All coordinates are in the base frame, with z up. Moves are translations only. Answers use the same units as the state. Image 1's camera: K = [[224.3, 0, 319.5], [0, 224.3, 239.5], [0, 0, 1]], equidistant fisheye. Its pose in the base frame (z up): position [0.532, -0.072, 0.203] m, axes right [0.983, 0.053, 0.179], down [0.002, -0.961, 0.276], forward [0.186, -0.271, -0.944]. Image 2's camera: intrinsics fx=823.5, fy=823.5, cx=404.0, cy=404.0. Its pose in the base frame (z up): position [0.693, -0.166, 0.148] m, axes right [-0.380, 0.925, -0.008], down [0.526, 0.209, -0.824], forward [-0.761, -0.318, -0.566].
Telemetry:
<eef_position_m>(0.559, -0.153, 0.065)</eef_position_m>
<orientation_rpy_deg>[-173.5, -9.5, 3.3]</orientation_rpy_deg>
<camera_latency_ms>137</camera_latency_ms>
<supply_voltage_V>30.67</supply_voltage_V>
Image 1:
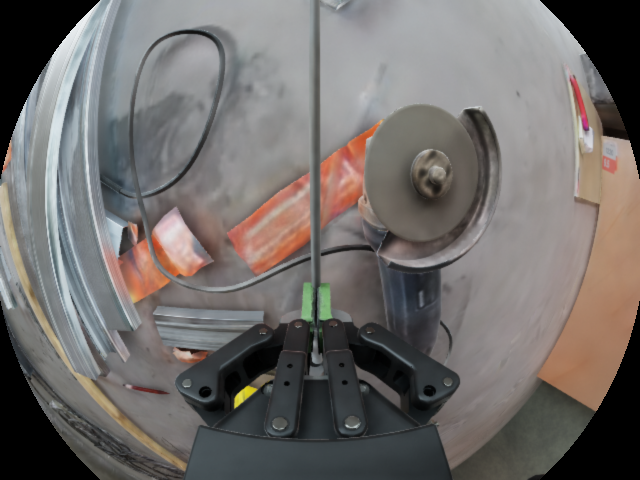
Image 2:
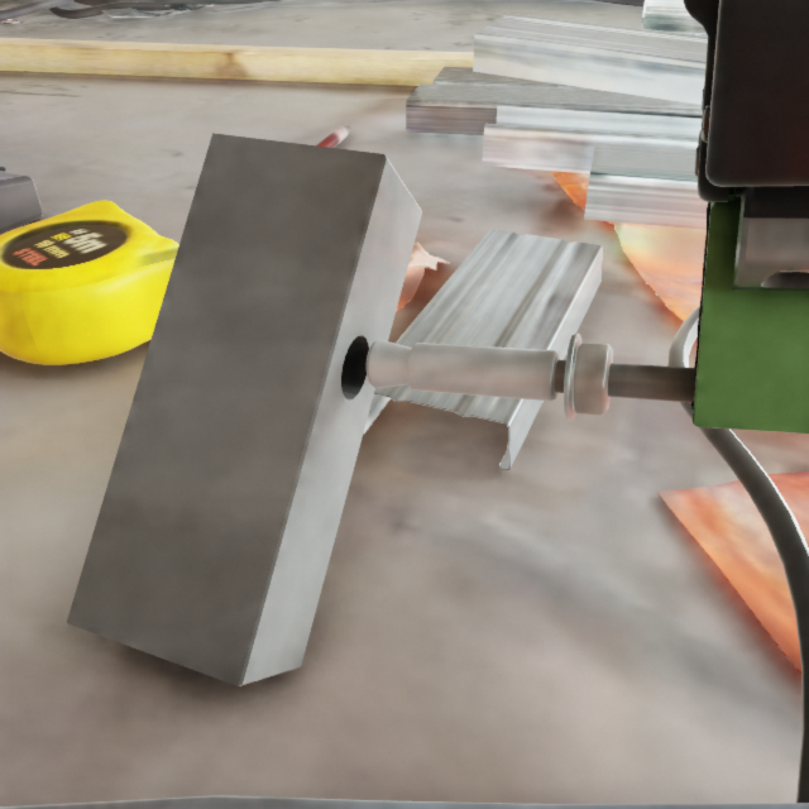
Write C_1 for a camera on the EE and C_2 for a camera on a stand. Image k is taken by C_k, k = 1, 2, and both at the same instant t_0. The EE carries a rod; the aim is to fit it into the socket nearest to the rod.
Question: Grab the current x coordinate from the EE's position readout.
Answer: 0.559 m
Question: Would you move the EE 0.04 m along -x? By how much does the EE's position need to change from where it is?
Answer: (-0.040, 0.000, 0.000)
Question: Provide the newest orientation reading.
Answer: [-173.5, -9.5, 3.3]
